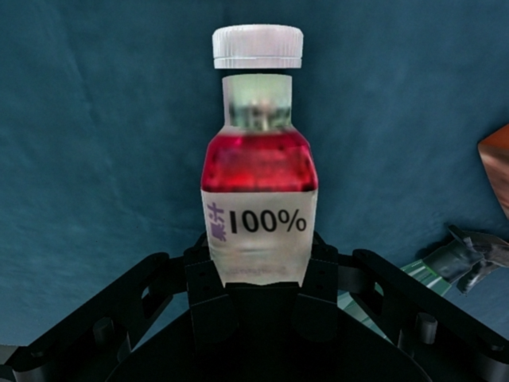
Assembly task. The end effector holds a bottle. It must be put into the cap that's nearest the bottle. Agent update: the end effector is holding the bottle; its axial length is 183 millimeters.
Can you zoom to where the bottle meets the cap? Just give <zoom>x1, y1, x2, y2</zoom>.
<zoom>120, 50, 400, 330</zoom>
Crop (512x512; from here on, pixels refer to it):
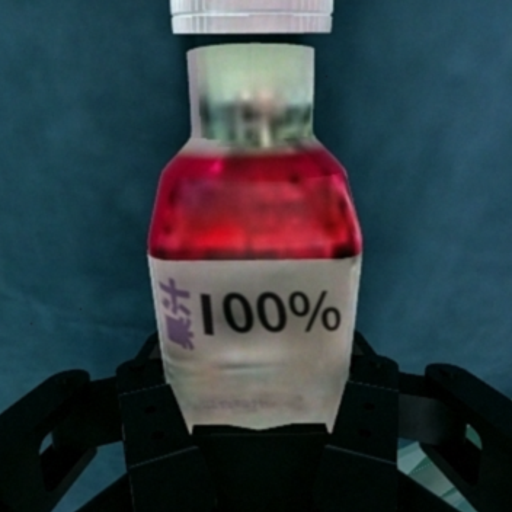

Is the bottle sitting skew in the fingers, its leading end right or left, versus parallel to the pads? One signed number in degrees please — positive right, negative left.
0
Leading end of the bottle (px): [250, 50]

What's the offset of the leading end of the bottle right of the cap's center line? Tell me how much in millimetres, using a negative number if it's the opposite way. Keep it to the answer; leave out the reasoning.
-0.3

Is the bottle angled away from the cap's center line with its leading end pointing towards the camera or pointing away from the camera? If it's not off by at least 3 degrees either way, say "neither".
Away
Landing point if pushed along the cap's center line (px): [250, 32]
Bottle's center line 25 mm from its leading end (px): [251, 148]
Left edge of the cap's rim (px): [181, 31]

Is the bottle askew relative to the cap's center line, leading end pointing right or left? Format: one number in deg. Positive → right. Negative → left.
-1
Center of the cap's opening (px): [251, 32]
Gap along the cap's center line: 4.2 mm
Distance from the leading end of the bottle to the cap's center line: 2.2 mm
